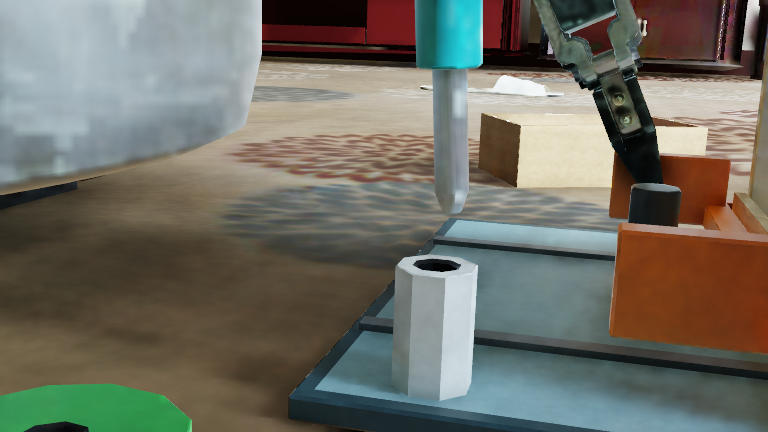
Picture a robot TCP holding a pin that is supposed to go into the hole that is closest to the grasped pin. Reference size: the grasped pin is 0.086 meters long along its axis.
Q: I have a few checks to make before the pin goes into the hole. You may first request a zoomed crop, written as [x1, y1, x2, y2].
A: [340, 70, 590, 320]
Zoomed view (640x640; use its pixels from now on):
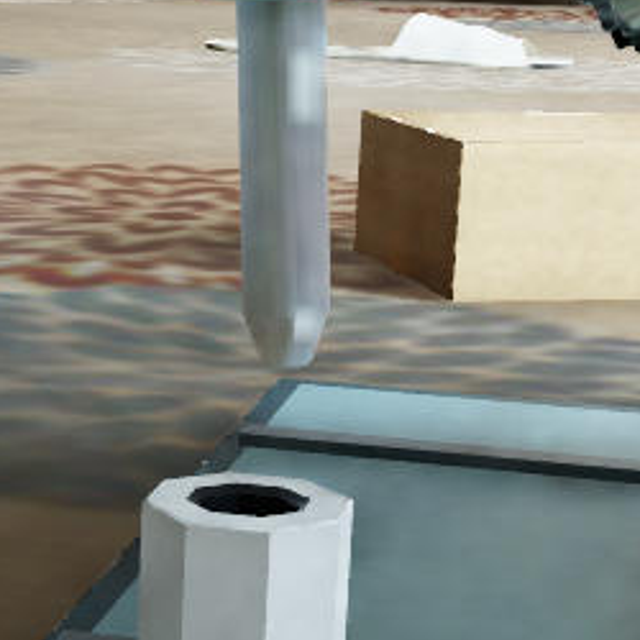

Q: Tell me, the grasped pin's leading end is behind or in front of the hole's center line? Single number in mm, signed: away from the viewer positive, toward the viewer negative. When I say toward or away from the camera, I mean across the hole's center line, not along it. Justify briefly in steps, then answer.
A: Leading end at (287, 363), hole at (248, 499)
Gap along the axis ≈ 15.3 mm
Pushed straight in, it lands at (280, 497)
Its miss has a component of 3.7 px away from the viewer
Scale that way ≈ 2.4 px/mm
Offset = 3.7 / 2.4 = 1.5 mm
=> 1.5

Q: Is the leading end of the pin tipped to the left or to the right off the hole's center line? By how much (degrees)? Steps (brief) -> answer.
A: Leading end at (287, 363)
30 mm back along its center line: (282, 89)
If it were straight, that would be at (301, 89)
The difference has a component of 18.2 px to the left
At about 9.39 px/mm, that's 18.2 / 9.39 = 1.9 mm
Its upper end leans asin(1.9 / 30) = 4° that way, so its leading end points to the right
=> 4° right
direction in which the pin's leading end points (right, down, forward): [0.03, 0.97, 0.23]
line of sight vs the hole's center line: 74°
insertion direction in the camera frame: [-0.03, 0.98, 0.21]
